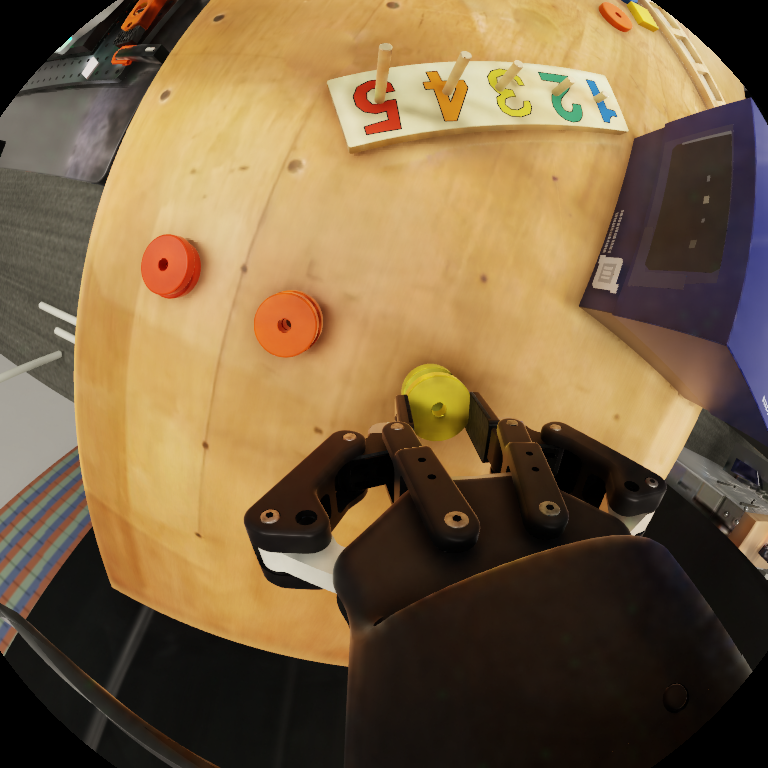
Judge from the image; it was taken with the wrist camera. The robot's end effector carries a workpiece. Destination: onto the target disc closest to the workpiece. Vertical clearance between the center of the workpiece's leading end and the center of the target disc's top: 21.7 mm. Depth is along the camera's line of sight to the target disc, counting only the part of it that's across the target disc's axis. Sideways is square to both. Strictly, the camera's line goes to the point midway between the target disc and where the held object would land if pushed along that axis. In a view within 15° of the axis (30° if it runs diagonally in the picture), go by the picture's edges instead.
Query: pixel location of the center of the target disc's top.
(431, 395)
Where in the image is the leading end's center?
(436, 404)
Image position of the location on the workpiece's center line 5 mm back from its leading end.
(437, 407)
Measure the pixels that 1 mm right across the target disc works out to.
1.6
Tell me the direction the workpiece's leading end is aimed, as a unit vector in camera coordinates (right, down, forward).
[-0.01, -0.24, 0.97]
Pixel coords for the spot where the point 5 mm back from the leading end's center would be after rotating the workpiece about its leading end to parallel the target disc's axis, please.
(438, 407)
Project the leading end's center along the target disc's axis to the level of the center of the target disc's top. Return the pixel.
(428, 391)
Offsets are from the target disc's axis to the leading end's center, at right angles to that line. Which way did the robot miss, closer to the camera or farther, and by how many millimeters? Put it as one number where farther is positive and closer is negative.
-4 mm
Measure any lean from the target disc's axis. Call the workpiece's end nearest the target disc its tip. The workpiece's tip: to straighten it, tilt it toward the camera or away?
Toward, by 5°.
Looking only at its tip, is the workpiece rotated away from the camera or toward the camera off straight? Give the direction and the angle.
Away from the camera, 5°
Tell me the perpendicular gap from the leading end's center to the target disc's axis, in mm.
4 mm
